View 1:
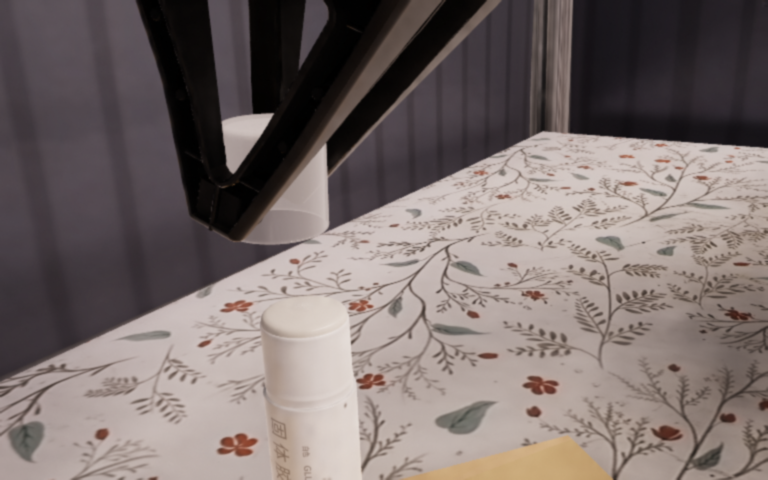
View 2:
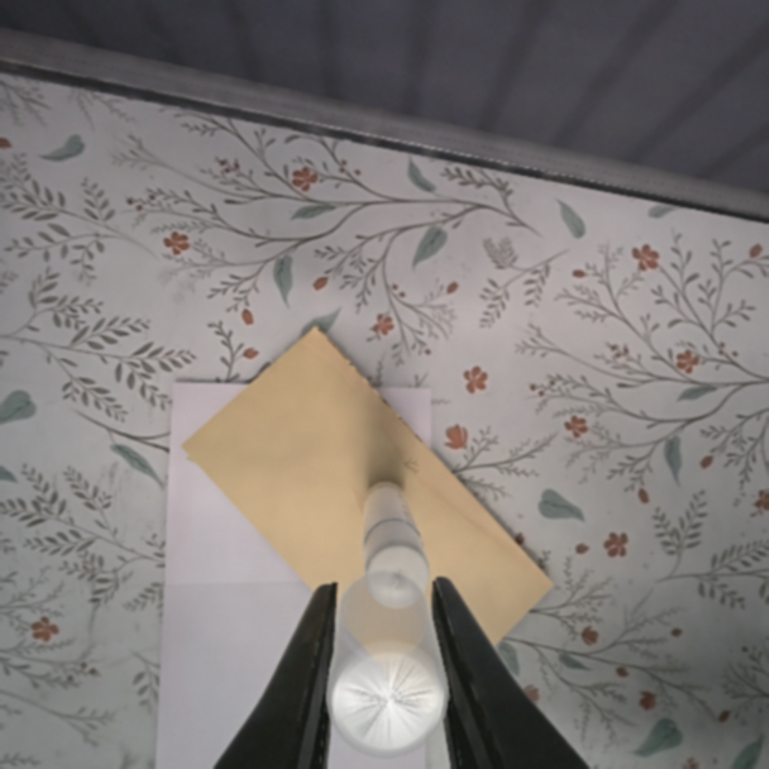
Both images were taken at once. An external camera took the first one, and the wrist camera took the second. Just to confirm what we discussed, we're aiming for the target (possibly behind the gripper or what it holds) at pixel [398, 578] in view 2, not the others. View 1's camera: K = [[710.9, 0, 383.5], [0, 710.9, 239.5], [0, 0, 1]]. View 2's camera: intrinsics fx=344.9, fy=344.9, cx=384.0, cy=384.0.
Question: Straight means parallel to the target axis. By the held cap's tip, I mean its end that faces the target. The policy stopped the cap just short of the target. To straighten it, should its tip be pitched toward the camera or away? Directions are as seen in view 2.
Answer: Its tip should be pitched away from the camera.
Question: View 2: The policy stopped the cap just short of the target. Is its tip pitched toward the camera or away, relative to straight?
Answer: Its tip is pitched toward the camera.
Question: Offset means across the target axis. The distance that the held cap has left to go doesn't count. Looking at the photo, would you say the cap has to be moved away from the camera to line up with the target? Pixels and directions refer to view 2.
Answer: Yes
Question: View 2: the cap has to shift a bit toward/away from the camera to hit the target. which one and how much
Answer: away, 2.8 mm
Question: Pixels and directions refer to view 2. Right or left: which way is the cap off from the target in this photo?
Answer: It's off to the left.
